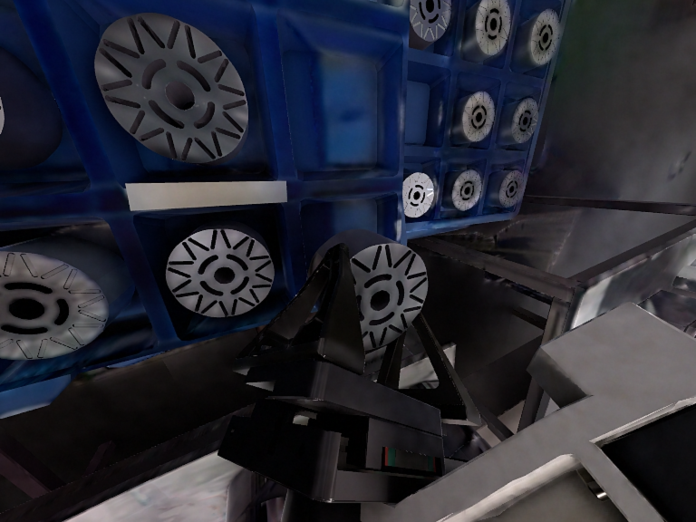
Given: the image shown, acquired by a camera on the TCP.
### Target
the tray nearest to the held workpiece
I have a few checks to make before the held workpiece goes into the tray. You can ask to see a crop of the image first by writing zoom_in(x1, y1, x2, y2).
zoom_in(190, 100, 480, 390)
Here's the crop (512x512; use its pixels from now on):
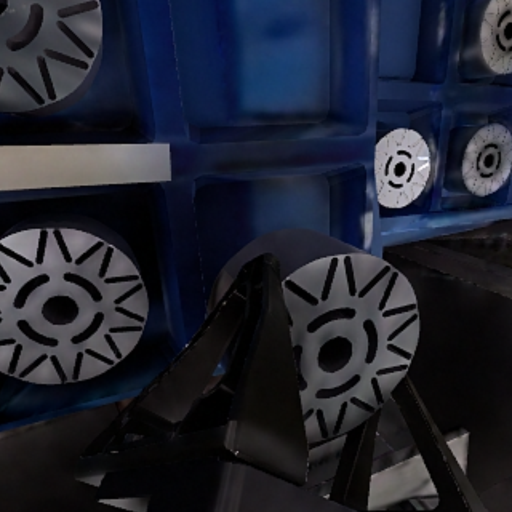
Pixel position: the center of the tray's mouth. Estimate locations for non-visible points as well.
(289, 266)
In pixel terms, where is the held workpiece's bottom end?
(288, 310)
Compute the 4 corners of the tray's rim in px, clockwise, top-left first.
(189, 175), (367, 161), (361, 332), (213, 370)
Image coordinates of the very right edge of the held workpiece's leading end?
(359, 298)
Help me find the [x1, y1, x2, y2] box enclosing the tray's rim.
[189, 161, 367, 370]
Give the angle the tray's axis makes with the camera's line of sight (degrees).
29 degrees
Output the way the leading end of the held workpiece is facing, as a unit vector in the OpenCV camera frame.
[-0.39, -0.33, 0.86]
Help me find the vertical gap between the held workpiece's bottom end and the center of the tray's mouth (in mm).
49.0 mm
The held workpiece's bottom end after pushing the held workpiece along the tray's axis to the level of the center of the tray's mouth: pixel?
(252, 278)
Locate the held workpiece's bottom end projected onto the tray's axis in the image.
(333, 295)
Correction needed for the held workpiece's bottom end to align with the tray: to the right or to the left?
right
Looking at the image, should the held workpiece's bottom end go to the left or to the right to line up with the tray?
right
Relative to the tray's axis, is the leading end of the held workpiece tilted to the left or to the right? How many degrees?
0 degrees
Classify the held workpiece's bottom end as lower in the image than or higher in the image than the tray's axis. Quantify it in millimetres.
lower, 3.8 mm
